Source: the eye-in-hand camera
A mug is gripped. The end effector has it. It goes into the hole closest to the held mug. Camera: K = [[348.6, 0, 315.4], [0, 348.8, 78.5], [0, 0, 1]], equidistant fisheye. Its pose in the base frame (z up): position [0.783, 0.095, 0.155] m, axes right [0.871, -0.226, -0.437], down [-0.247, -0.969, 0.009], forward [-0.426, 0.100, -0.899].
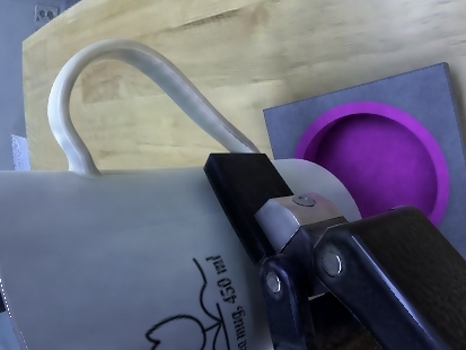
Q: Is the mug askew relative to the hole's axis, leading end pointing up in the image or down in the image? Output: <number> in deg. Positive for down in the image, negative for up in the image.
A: 3

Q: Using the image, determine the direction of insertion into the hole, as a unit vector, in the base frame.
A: [0.00, 0.00, -1.00]

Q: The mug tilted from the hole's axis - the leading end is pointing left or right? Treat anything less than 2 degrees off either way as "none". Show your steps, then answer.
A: Leading end at (303, 228)
50 mm back along its center line: (221, 262)
If it were straight, that would be at (239, 276)
The difference has a component of 20.5 px left
At about 2.25 px/mm, that's 20.5 / 2.25 = 9.1 mm
Its tail end leans asin(9.1 / 50) = 10° that way, so its leading end points right
Answer: Right

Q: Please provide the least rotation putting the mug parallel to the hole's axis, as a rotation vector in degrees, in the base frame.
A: [5, 9, 0]

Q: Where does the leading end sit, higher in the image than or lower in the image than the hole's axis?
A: Lower

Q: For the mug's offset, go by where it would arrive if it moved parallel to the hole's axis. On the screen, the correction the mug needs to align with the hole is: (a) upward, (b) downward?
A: (a) upward

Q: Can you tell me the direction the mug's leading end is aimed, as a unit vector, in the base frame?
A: [0.16, -0.09, -0.98]

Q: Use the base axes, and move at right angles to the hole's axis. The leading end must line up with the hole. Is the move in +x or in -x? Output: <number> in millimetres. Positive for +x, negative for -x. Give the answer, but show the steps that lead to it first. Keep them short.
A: Move right ≈ 22.2 mm, along [0.97, -0.25, 0.00]
Move down in the image ≈ -18.1 mm, along [-0.25, -0.97, 0.00]
x: 22.2 × 0.97 + -18.1 × -0.25 = 26.1 mm
Answer: 26.1
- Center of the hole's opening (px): (364, 185)
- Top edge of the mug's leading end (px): (305, 159)
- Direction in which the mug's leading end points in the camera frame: [0.59, 0.04, 0.80]
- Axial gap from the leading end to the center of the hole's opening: 22.3 mm
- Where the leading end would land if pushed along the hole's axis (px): (323, 212)
